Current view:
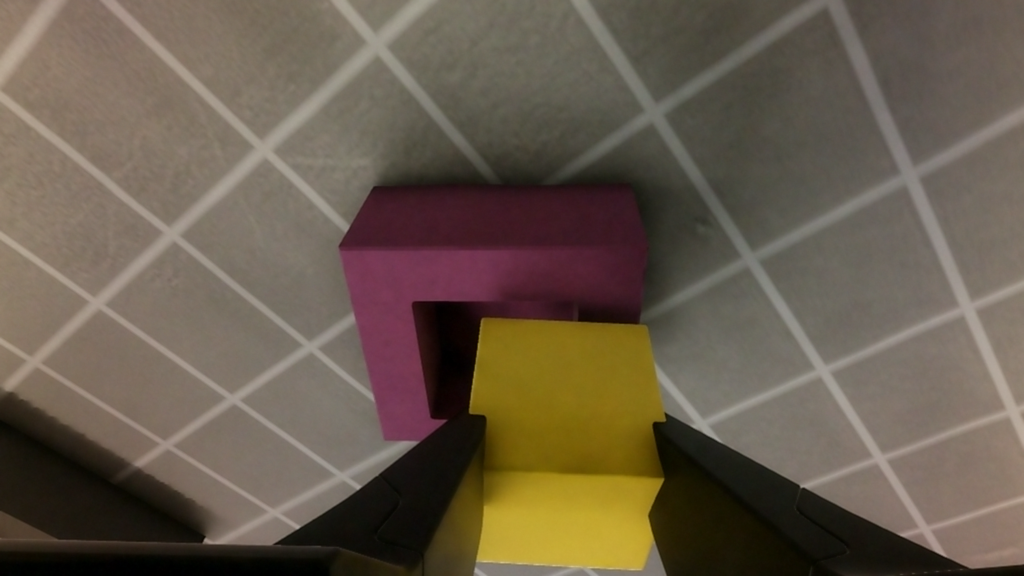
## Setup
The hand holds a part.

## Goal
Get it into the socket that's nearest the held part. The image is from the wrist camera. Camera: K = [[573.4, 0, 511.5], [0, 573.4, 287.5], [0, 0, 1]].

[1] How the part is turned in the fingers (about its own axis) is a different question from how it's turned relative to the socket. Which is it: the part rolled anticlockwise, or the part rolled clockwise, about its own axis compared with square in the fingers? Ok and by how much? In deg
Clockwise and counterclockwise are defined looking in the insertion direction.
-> anticlockwise, 0.9°
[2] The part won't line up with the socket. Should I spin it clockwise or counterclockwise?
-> Spin it 3.2° counterclockwise.
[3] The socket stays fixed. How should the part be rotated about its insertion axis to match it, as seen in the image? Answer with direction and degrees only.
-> counterclockwise 3.2 degrees
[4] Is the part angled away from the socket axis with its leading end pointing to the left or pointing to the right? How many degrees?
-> left, 0.1°
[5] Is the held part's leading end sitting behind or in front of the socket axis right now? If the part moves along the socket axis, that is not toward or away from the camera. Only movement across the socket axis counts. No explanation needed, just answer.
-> in front
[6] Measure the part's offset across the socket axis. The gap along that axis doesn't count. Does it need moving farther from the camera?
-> Yes.
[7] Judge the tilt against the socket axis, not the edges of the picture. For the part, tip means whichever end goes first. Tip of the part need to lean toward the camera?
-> No
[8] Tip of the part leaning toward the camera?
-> Yes
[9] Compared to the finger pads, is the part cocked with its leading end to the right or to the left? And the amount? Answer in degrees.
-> right, 2.2°
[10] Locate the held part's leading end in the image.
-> [559, 376]
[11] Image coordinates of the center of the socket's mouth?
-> [499, 365]
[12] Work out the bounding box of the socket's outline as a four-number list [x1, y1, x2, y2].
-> [410, 301, 580, 421]
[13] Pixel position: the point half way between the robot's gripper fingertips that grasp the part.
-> [551, 435]
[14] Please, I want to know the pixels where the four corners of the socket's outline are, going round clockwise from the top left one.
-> [410, 301], [580, 301], [575, 421], [430, 419]
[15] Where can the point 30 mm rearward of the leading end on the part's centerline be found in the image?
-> [562, 500]
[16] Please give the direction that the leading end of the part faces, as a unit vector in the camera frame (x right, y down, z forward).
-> [0.05, -0.65, 0.76]
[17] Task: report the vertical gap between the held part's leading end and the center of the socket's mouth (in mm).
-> 4 mm
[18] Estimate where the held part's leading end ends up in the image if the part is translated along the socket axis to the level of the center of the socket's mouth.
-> [559, 364]
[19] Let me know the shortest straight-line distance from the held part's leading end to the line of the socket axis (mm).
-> 14 mm
